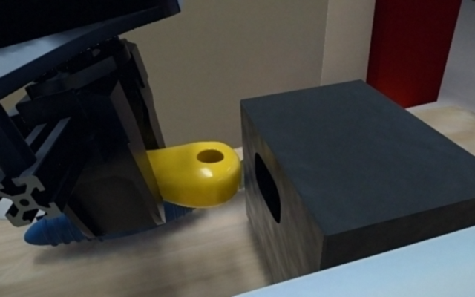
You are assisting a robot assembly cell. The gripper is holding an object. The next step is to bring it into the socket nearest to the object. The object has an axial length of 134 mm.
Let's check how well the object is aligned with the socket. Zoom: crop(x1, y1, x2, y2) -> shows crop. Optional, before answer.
crop(130, 80, 320, 270)
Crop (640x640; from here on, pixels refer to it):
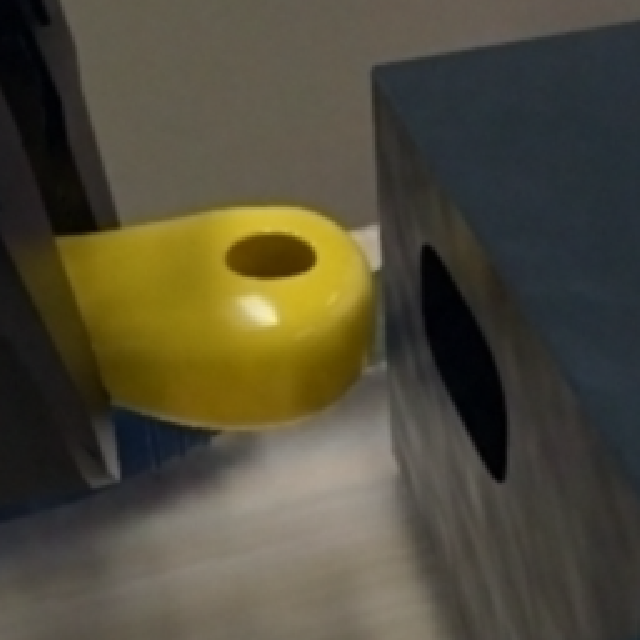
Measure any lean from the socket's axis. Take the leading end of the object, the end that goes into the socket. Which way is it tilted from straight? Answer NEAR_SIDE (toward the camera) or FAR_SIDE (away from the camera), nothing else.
NEAR_SIDE
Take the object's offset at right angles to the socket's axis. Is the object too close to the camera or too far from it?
Too far
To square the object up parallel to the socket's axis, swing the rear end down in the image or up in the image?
down
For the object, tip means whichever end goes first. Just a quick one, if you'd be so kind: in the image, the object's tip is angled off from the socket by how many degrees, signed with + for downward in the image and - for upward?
+9.0°
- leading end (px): (375, 305)
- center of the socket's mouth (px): (460, 358)
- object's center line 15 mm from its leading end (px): (239, 312)
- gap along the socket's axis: 7 mm
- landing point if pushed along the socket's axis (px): (438, 291)
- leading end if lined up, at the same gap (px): (395, 372)
